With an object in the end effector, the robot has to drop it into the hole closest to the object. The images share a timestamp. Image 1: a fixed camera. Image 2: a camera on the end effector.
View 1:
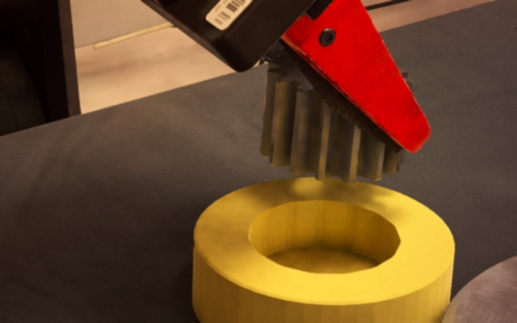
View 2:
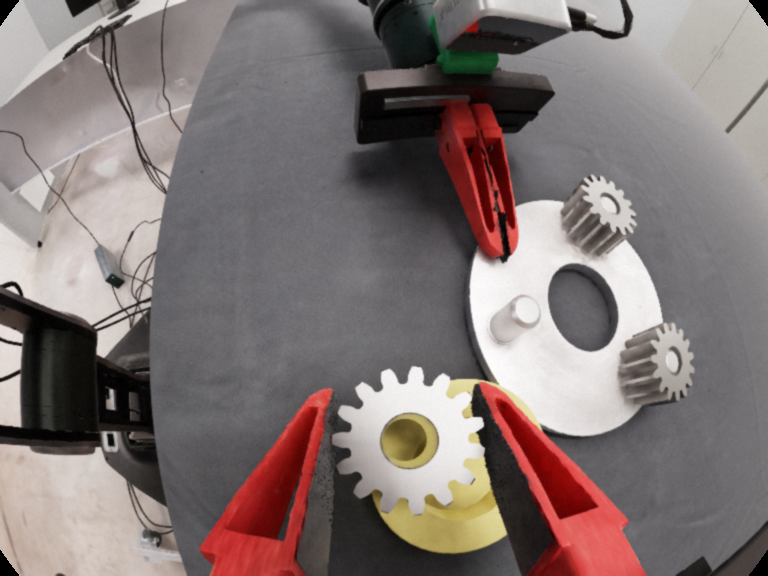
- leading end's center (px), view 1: (331, 156)
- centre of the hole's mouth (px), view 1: (324, 235)
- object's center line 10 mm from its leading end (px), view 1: (334, 124)
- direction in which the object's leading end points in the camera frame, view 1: [-0.08, 0.93, 0.36]
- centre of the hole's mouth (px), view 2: (465, 470)
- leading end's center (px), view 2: (404, 439)
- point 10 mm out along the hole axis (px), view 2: (473, 474)
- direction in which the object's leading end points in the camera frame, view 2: [0.01, 0.45, 0.89]
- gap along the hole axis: 10.9 mm
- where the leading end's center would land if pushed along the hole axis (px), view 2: (401, 437)
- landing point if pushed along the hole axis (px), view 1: (329, 188)
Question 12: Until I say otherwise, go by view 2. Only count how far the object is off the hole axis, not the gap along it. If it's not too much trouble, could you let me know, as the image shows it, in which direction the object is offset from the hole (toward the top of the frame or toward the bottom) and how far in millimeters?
Toward the top of the frame, 14.7 mm
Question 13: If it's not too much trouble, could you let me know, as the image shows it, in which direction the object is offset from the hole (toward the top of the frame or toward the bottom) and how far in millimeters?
Toward the top of the frame, 14.7 mm
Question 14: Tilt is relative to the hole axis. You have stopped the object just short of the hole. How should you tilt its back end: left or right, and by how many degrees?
Right, 4°
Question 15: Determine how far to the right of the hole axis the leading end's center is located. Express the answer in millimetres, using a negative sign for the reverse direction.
-24.9
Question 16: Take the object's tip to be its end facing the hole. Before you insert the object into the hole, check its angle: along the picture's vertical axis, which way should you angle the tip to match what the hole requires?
Up
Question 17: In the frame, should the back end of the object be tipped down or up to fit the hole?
down
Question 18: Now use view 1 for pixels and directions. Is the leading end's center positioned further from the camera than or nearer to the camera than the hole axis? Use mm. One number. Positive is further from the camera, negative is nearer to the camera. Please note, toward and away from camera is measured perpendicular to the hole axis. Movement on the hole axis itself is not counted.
+28.9
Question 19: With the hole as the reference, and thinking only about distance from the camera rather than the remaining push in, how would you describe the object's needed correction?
Closer to the camera
